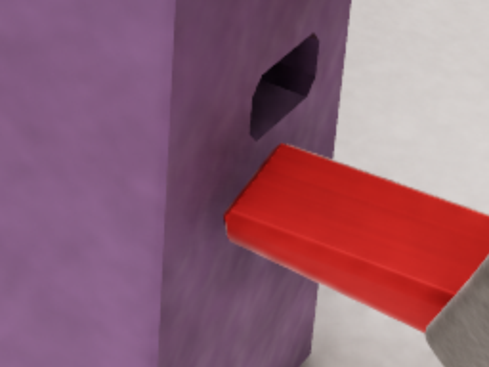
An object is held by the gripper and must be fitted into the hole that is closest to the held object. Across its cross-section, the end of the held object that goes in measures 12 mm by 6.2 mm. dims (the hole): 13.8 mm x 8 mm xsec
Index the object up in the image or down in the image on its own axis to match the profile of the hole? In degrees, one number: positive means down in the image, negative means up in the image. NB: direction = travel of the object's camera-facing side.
-17

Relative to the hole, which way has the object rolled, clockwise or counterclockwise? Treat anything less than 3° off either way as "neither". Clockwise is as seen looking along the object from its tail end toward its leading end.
Counterclockwise

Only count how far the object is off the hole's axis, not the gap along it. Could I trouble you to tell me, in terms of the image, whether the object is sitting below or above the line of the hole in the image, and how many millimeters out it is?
Below, 10.8 mm

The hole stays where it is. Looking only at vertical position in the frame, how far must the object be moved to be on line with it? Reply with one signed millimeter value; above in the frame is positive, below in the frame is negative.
+10.8 mm

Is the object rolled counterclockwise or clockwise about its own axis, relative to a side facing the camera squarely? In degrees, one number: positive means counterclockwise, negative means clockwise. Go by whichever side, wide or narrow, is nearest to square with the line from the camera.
-34

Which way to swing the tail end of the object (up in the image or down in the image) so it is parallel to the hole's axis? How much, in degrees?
1° up

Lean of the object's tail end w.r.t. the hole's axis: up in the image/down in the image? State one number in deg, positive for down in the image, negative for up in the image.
1

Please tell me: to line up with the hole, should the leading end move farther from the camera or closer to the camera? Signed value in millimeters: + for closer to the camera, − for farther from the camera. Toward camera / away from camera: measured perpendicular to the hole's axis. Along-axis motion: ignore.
-6.7

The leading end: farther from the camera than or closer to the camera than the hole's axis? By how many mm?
6.7 mm closer

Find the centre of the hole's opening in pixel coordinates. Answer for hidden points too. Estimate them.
x=285, y=86

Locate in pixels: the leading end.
x=248, y=187

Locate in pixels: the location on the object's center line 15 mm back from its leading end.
x=381, y=242

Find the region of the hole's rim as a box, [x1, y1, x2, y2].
[249, 35, 319, 139]

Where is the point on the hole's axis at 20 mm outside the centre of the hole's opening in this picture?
x=459, y=152

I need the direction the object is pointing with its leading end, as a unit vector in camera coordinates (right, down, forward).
[-0.88, -0.36, 0.30]

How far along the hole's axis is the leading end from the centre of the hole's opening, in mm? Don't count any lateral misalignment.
3.1 mm

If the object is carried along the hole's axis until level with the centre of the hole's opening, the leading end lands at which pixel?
x=222, y=176

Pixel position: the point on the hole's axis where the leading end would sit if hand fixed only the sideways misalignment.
x=311, y=96
